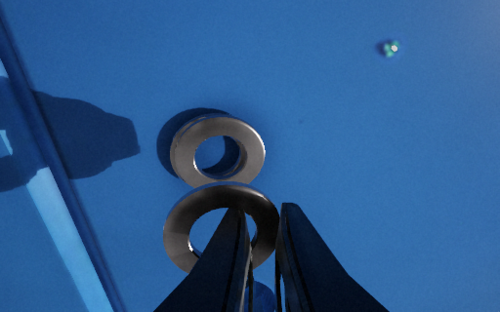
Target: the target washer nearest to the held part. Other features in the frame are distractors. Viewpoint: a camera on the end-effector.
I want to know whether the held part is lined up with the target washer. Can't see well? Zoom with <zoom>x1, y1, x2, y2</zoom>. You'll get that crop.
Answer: <zoom>130, 40, 360, 270</zoom>
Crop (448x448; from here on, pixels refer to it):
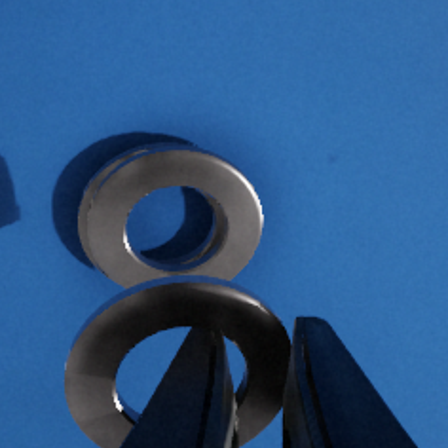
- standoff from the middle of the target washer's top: 34 mm
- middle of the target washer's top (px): [176, 231]
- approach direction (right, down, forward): [-0.14, -0.53, 0.84]
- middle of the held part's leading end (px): [180, 370]
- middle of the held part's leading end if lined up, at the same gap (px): [195, 367]
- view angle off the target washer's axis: 32 degrees

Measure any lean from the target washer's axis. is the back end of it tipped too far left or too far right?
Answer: right
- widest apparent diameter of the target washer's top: 176 px
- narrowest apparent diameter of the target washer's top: 147 px
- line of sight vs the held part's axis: 39 degrees
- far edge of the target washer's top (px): [185, 301]
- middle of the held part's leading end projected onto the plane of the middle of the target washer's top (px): [164, 233]
